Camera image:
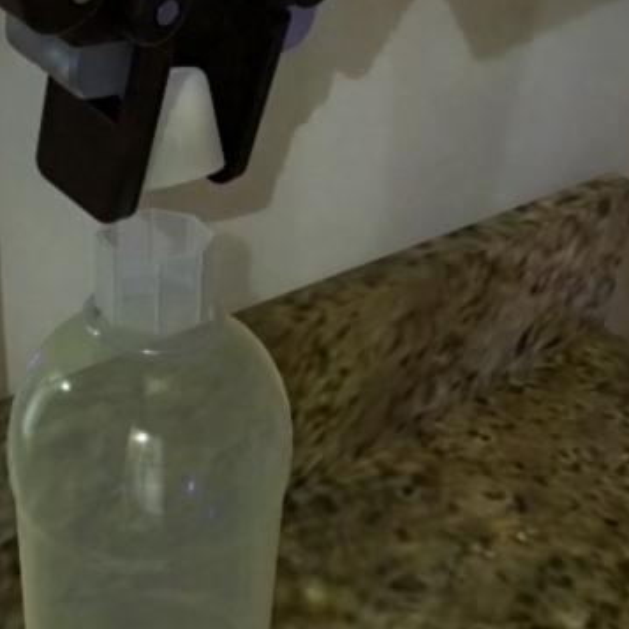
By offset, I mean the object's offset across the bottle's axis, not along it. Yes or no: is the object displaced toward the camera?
No

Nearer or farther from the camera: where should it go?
nearer

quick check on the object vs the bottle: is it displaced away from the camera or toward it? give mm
away from the camera, 9 mm

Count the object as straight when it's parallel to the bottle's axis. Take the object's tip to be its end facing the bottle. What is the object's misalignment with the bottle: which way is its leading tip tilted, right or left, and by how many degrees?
Right, 12 degrees

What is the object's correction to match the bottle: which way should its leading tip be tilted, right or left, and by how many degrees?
Left, 12 degrees

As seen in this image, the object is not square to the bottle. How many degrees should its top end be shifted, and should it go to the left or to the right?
12 degrees, to the right

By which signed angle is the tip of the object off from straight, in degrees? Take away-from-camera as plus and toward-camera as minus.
-15°
